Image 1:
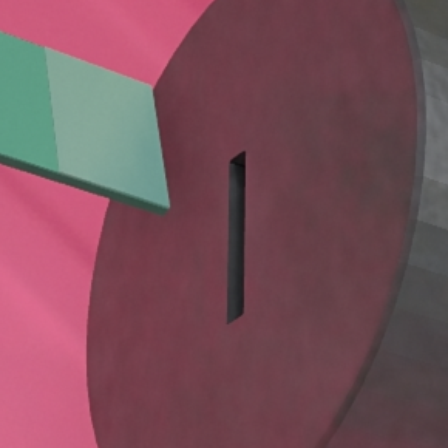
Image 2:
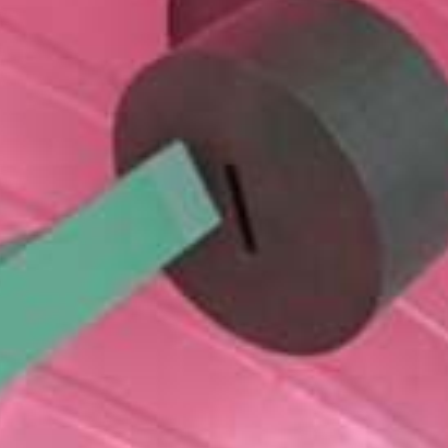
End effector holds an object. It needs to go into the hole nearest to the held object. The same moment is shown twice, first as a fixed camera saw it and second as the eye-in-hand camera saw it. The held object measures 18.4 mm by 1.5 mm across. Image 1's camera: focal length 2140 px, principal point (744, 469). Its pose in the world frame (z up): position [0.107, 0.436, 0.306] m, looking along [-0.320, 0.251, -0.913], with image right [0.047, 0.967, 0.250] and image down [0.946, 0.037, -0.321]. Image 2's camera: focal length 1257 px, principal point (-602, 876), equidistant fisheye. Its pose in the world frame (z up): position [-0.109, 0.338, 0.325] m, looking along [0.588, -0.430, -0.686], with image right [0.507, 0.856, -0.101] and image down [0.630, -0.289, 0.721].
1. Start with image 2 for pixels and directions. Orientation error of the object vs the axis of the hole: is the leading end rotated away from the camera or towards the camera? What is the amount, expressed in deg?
Away, 1.0 degrees

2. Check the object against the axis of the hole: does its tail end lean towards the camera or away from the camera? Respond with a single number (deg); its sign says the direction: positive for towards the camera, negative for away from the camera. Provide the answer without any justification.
1.0

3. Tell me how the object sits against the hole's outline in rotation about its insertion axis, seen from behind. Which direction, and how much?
Counterclockwise, 15.8 degrees

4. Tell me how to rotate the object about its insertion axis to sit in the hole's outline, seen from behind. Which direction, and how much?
Clockwise, 15.8 degrees

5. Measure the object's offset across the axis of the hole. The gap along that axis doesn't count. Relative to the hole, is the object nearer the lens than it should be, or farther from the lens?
Nearer

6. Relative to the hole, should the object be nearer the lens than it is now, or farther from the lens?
Farther

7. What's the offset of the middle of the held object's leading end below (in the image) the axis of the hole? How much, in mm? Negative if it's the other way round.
-9.4

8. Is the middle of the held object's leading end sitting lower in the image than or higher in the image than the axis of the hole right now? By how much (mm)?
Higher, 9.4 mm
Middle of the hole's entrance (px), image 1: (236, 236)
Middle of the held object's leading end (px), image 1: (157, 149)
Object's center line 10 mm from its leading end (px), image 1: (74, 120)
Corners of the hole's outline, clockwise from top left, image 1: (229, 160), (245, 148), (243, 314), (226, 325)
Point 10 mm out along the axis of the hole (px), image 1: (155, 211)
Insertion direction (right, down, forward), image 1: [0.72, 0.19, 0.67]
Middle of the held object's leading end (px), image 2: (198, 181)
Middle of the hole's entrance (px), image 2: (241, 209)
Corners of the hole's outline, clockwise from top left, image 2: (222, 162), (236, 164), (258, 254), (245, 252)
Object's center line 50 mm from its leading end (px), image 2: (55, 284)
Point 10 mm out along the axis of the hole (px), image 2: (216, 227)
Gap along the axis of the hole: 8.4 mm
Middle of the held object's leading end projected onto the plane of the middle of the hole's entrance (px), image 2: (219, 166)
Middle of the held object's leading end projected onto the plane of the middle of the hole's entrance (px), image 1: (224, 171)

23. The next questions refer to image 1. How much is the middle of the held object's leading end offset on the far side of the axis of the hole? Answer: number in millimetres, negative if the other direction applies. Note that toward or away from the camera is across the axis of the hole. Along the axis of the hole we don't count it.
7.2

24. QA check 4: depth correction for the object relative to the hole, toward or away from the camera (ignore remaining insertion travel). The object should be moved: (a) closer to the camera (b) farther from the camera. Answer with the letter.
a
